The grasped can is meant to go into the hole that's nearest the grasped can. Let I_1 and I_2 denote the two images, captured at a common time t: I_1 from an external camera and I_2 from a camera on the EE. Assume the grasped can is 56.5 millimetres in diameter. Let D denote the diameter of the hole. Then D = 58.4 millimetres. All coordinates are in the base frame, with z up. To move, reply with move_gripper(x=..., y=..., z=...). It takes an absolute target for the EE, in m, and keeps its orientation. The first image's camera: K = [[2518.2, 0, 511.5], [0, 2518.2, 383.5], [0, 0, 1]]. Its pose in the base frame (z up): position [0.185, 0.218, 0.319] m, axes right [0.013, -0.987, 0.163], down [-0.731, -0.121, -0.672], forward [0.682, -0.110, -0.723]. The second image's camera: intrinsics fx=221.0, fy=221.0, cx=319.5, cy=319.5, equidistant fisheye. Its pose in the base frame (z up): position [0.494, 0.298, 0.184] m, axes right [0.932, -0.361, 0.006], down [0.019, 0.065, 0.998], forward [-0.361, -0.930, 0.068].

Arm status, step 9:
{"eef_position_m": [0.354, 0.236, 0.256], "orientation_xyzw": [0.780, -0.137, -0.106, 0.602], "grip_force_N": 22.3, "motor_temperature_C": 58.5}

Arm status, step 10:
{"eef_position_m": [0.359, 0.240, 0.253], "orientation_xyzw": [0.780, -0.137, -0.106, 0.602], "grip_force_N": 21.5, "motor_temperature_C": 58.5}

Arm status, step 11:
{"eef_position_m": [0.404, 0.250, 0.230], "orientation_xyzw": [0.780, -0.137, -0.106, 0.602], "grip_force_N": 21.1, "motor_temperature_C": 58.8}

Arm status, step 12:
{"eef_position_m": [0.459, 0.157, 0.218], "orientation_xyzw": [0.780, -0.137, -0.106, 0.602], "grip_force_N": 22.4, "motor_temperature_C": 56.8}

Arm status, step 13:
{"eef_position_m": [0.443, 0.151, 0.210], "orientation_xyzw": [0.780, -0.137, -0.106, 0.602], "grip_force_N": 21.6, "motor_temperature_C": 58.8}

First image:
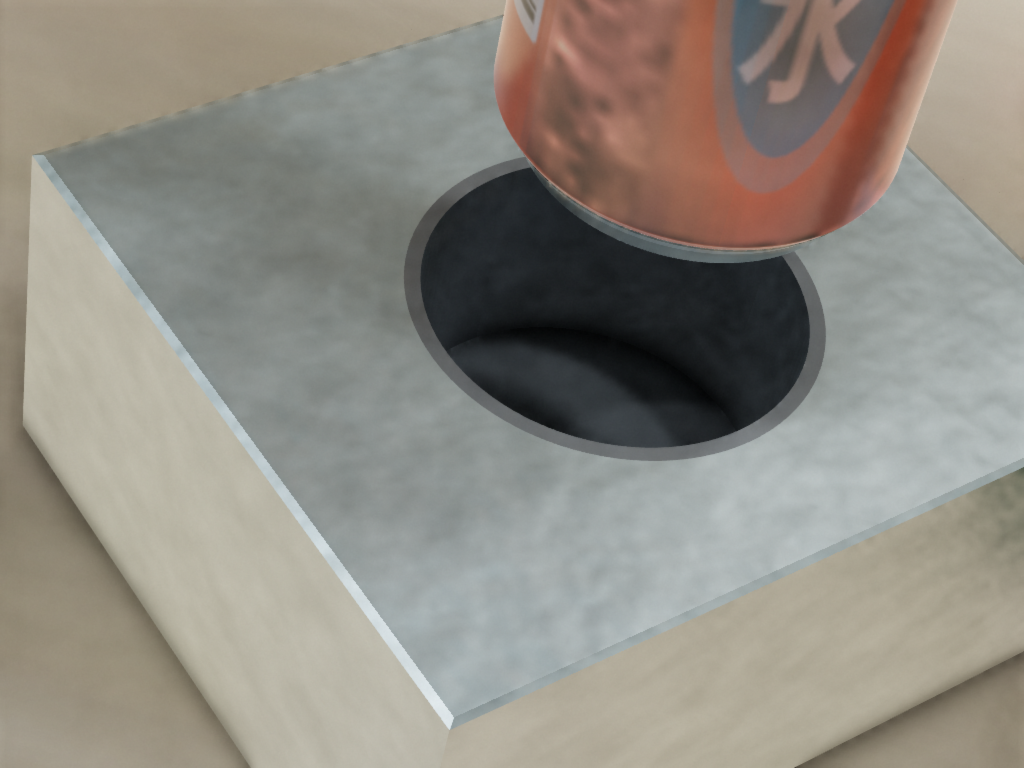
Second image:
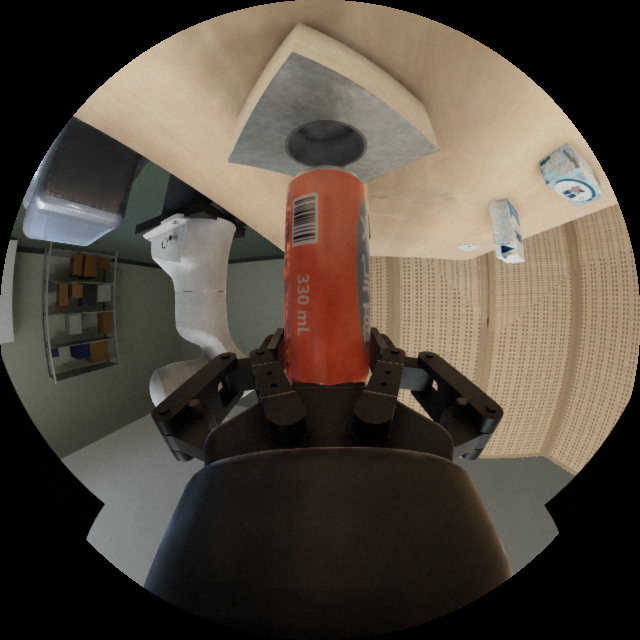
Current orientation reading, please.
[0.780, -0.137, -0.106, 0.602]

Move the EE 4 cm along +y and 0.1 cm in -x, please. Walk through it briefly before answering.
Now at [0.443, 0.151, 0.210]
Move by [-0.001, 0.040, 0.000]
x: 0.443 - 0.001 = 0.442
y: 0.151 + 0.040 = 0.191
z: 0.210 + 0.000 = 0.210
Answer: move_gripper(x=0.442, y=0.191, z=0.210)

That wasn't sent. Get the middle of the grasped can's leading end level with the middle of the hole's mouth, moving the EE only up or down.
move_gripper(x=0.443, y=0.151, z=0.177)
